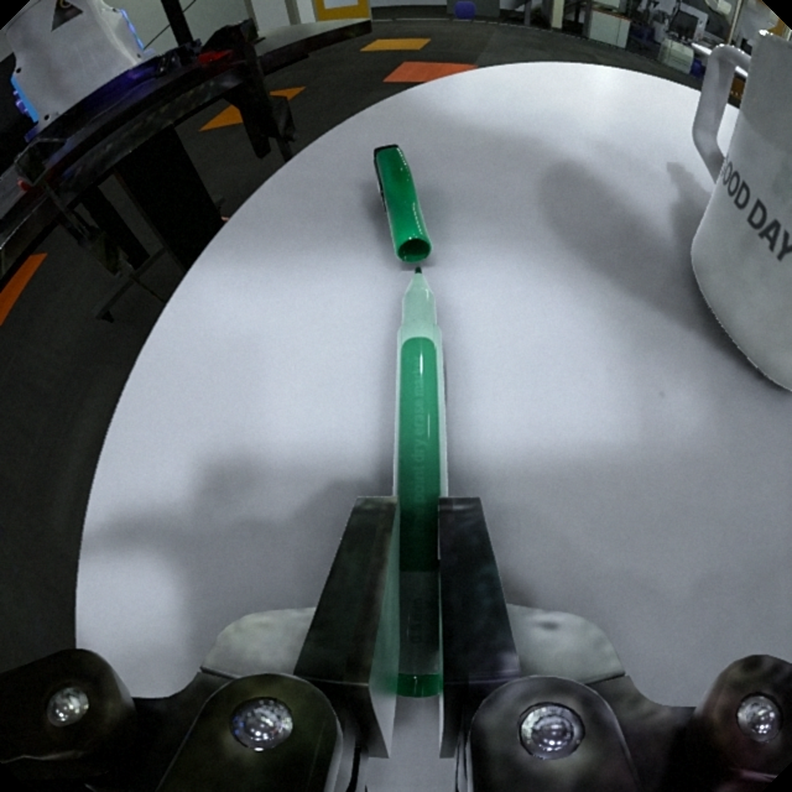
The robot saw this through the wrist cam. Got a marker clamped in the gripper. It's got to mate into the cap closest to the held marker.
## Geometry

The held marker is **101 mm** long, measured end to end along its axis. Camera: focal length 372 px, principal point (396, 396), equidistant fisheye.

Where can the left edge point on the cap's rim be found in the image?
(398, 254)

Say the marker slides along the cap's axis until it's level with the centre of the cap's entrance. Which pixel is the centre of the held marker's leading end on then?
(416, 257)

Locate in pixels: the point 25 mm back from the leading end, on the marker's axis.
(419, 333)

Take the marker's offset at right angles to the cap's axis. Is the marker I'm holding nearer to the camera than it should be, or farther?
It's farther than it should be.

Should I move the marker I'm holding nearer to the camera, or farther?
I should move it nearer.

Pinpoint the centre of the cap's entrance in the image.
(414, 250)

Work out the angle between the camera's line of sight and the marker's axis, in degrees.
40

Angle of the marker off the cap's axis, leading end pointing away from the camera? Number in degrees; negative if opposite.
8

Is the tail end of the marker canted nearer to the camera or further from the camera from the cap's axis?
Nearer

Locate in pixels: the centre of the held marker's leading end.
(418, 265)

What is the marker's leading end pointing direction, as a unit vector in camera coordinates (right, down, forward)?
[0.02, -0.87, 0.49]

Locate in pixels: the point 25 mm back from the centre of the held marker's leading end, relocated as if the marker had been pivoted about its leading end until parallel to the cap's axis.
(437, 338)
